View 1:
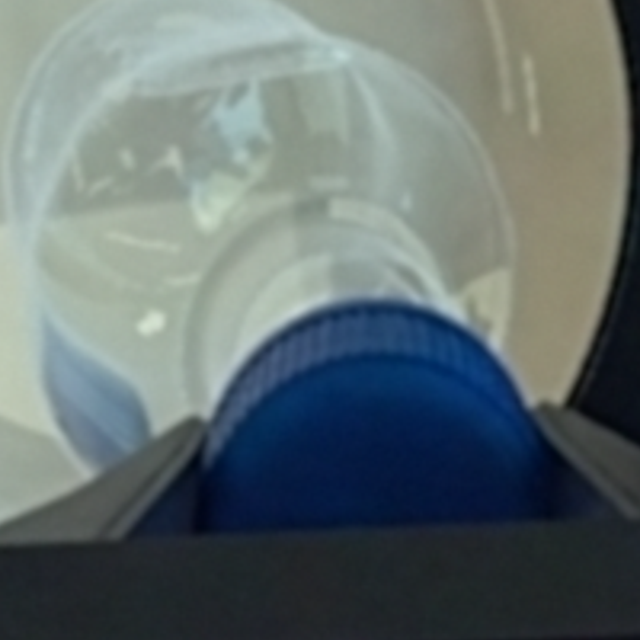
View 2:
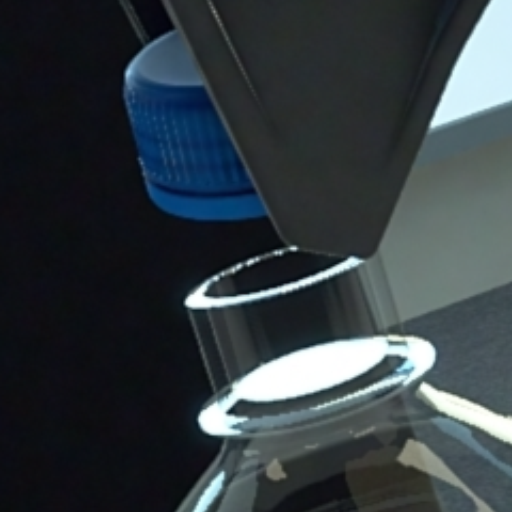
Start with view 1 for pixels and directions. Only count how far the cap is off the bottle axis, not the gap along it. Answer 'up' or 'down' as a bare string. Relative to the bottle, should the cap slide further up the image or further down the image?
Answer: up
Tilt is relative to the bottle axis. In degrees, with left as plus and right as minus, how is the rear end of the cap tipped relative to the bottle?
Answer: +14°
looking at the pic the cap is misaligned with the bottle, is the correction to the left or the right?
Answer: to the right
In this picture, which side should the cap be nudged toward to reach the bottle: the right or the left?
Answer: It should be nudged toward the right.
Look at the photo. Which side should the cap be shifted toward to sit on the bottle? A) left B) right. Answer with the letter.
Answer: B
